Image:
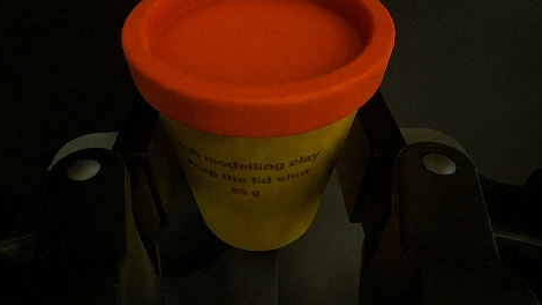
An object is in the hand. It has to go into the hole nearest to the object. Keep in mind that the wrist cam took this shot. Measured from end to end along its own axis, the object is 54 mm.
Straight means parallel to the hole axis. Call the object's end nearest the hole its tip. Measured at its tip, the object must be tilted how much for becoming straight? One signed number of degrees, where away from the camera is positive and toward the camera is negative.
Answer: +9°

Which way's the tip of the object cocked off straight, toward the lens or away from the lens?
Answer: Toward

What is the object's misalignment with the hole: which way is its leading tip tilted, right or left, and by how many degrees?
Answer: Left, 3 degrees

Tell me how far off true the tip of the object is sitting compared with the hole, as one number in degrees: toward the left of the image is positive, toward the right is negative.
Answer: 3°

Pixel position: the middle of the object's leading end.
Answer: (258,198)

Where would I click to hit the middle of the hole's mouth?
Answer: (178,213)

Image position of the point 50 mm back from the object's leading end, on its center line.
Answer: (257,39)

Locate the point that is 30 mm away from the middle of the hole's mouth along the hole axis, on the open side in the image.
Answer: (152,162)

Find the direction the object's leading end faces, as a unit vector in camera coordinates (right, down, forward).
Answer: [0.02, 0.60, 0.80]

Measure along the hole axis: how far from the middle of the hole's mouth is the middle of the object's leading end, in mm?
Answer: 8.8 mm

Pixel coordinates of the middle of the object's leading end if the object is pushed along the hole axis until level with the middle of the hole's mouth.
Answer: (258,210)

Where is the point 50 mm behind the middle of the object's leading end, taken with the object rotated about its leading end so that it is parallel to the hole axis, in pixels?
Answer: (254,64)

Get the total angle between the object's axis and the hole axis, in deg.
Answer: 9 degrees
